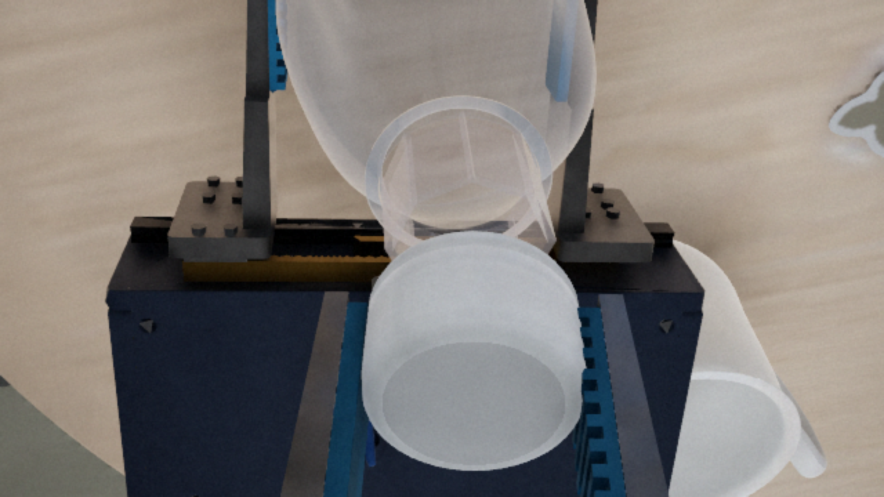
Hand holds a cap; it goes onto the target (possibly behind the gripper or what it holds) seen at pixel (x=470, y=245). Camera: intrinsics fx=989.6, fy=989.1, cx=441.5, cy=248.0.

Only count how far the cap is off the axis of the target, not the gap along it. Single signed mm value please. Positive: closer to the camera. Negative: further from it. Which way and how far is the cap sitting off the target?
-6
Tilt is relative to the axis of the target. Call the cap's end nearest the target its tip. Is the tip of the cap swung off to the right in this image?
Yes.
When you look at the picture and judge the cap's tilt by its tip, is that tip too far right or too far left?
The tip is too far right.
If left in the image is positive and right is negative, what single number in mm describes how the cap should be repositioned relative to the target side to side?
-1 mm
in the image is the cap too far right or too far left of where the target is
too far left
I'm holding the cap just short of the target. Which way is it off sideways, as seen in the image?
Left.
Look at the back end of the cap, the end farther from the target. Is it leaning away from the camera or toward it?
Toward it
